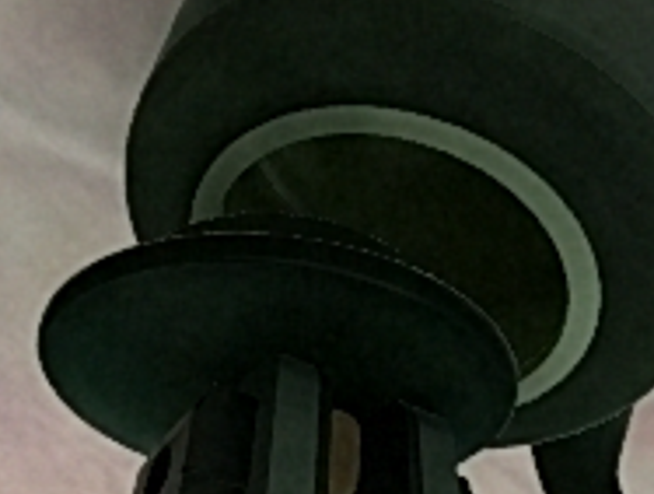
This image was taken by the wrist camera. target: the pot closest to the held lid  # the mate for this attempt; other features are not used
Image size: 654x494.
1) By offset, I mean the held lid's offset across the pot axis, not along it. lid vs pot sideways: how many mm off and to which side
10.9 mm, left
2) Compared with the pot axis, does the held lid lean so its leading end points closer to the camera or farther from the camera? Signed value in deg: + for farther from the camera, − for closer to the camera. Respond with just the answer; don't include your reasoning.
-6
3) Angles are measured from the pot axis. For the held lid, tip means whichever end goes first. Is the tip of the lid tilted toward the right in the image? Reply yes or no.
no
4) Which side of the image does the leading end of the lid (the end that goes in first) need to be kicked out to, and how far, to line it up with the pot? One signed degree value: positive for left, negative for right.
-15°
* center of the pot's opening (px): (378, 288)
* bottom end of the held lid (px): (281, 313)
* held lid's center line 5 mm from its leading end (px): (278, 344)
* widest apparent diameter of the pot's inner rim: 365 px
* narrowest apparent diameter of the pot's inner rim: 256 px
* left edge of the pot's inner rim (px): (213, 219)
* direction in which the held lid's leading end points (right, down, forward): [0.12, -0.83, 0.55]
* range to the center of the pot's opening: 11.5 cm
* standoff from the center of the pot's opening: 0.99 cm
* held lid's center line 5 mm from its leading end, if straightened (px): (269, 340)
